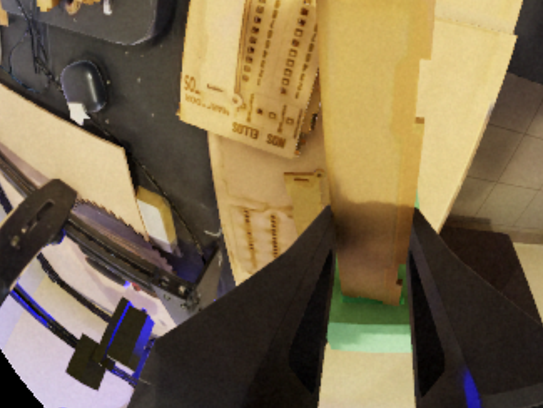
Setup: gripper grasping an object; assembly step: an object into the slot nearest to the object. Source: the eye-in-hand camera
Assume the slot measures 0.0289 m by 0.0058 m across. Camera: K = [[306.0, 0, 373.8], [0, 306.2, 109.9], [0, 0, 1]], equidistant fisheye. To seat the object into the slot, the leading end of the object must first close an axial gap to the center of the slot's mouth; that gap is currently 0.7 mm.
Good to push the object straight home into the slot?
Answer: Not yet. Twist the object 10.9° counterclockwise, as seen from its tail end. Then guide it straight in.
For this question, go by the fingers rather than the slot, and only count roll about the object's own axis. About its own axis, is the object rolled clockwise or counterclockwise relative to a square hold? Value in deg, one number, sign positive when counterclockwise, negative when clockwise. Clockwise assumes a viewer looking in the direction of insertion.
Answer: -11.8
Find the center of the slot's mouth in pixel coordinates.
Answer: (371, 298)
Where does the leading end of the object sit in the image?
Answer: (370, 298)
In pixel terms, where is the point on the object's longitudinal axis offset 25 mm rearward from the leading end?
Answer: (370, 270)
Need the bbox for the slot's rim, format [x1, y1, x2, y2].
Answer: [339, 291, 403, 304]
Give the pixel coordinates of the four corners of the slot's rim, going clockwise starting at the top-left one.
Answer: (340, 291), (403, 293), (403, 304), (339, 302)
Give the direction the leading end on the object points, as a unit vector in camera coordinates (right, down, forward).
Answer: [-0.01, 0.88, 0.47]
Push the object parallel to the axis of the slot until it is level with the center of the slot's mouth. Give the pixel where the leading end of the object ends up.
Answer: (370, 299)
